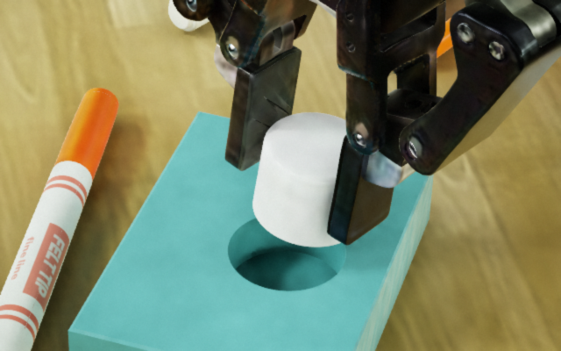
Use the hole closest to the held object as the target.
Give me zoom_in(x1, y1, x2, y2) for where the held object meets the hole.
zoom_in(100, 31, 420, 351)
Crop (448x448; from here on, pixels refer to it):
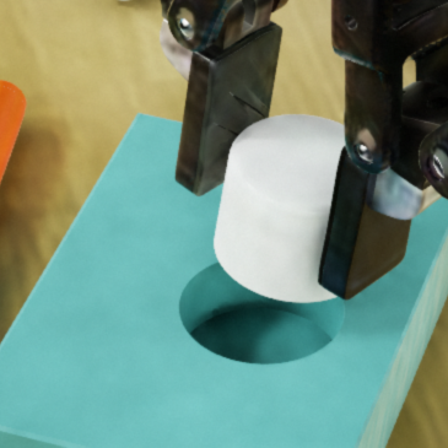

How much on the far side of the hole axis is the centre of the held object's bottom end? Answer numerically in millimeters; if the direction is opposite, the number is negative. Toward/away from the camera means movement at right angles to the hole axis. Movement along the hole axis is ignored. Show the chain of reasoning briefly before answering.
Bottom at [291, 250], hole at [261, 308]
Gap along the axis ≈ 10.6 mm
Pushed straight in, it lands at [289, 286]
Its miss has a component of 22.4 px to the far side
Scale that way ≈ 2.96 px/mm
Offset = 22.4 / 2.96 = 7.6 mm
Answer: 7.6

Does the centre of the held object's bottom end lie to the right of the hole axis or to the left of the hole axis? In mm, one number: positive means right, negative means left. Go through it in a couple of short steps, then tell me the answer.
Bottom at [291, 250], hole at [261, 308]
Gap along the axis ≈ 10.6 mm
Pushed straight in, it lands at [289, 286]
Its miss has a component of 26.6 px right
Scale that way ≈ 4.52 px/mm
Offset = 26.6 / 4.52 = 5.9 mm
Answer: 5.9

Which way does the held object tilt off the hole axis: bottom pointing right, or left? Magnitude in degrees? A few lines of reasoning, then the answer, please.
Bottom at [291, 250]
20 mm back along its center line: [303, 180]
If it were straight, that would be at [294, 179]
The difference has a component of 9.4 px right
At about 4.65 px/mm, that's 9.4 / 4.65 = 2.0 mm
Its top leans asin(2.0 / 20) = 6° that way, so its bottom points left
Answer: 6° left
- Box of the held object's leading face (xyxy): [213, 200, 368, 302]
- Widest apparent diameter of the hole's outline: 166 px
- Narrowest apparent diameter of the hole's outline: 109 px
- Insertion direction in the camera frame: [-0.03, 0.78, 0.63]
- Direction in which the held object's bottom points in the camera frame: [-0.13, 0.76, 0.63]
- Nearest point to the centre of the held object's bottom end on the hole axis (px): [263, 271]
